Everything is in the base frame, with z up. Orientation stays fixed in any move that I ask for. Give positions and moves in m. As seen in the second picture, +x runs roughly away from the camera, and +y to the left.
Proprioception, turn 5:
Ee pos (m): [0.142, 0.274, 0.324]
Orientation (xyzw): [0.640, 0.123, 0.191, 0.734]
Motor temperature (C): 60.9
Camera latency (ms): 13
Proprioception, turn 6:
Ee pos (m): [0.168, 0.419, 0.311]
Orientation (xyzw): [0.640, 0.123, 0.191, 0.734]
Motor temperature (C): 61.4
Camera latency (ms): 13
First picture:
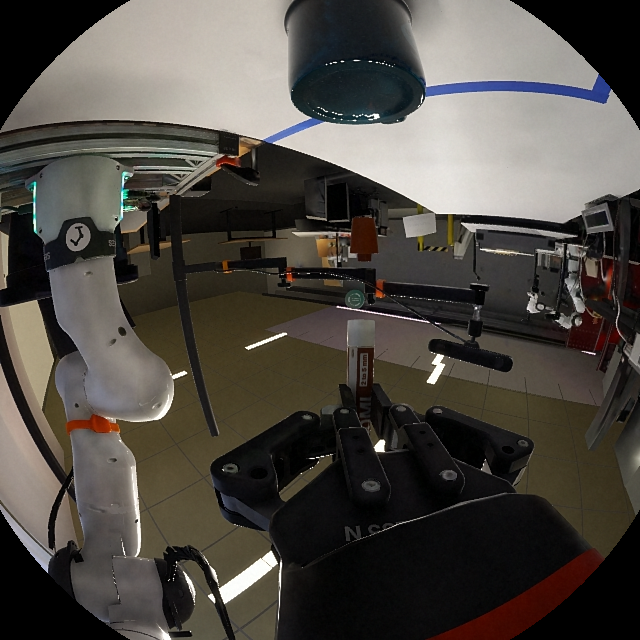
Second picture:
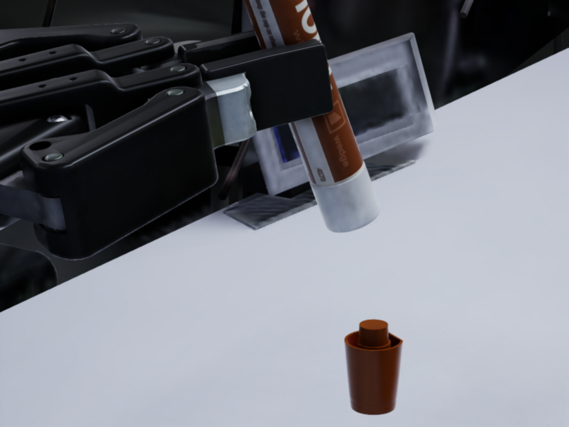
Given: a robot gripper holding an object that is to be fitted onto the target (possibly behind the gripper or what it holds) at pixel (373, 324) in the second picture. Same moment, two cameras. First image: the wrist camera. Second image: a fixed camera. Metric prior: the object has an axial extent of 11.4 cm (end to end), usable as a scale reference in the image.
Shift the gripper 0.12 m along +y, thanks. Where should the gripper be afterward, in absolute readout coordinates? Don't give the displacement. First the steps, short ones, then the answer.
Now at [0.168, 0.419, 0.311]
Move by [0.000, 0.120, 0.000]
x: 0.168 + 0.000 = 0.168
y: 0.419 + 0.120 = 0.539
z: 0.311 + 0.000 = 0.311
Answer: [0.168, 0.539, 0.311]
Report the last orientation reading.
[0.640, 0.123, 0.191, 0.734]
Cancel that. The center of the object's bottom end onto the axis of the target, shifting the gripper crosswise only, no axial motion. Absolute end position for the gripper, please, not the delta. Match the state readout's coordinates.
[0.175, 0.413, 0.311]
